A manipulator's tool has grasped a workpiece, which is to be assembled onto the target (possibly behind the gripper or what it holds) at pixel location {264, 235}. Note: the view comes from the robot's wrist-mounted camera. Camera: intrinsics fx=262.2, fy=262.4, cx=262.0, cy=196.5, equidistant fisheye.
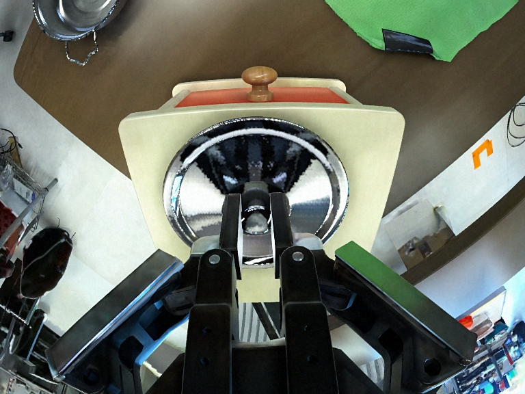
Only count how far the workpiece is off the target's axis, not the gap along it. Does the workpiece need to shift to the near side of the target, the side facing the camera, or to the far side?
far
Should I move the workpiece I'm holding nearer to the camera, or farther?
I should move it farther.
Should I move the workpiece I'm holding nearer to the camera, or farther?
I should move it farther.
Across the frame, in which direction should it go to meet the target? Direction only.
right
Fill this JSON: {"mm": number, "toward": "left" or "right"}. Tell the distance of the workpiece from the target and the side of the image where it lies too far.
{"mm": 7.7, "toward": "left"}
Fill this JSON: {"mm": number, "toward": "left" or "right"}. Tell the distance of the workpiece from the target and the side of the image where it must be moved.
{"mm": 7.7, "toward": "right"}
